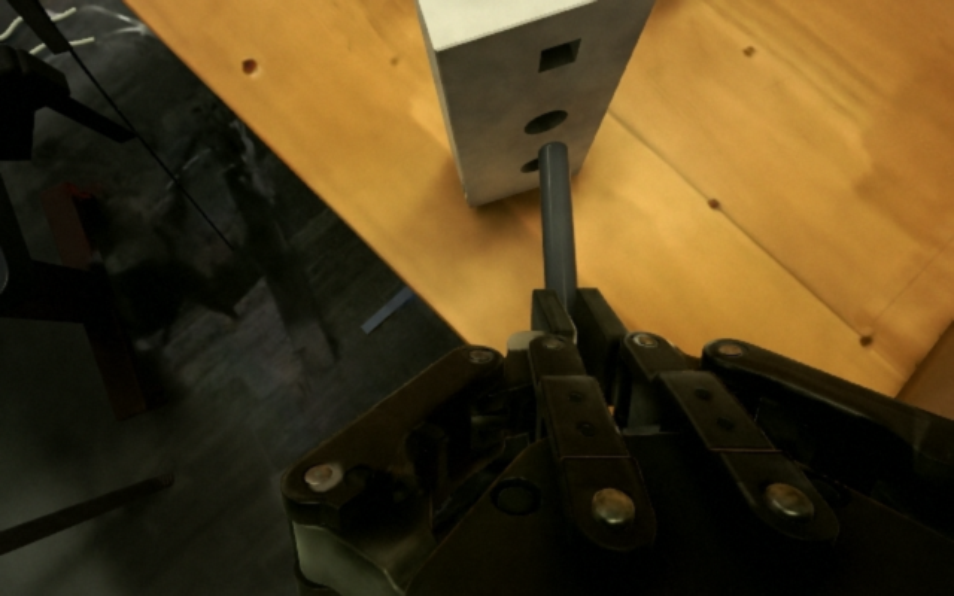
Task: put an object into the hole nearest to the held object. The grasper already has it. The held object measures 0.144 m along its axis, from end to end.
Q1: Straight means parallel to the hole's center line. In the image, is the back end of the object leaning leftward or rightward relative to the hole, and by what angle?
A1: Leftward, 13°
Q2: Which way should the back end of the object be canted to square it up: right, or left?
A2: It should be canted right.
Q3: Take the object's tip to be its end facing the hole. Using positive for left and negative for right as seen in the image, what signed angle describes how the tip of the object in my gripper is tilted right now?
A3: -13°
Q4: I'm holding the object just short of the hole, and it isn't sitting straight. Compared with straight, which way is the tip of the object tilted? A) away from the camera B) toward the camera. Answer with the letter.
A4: A
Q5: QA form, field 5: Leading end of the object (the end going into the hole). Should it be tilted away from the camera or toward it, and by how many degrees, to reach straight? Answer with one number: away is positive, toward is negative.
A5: -12°
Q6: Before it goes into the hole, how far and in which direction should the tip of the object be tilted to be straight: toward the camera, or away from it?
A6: 12° toward the camera
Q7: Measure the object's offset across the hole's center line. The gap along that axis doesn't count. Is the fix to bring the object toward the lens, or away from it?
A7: Away from the lens, 3.6 mm.
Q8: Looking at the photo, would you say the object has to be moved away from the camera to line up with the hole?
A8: Yes
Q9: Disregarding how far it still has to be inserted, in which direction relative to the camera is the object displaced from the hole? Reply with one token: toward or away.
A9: toward
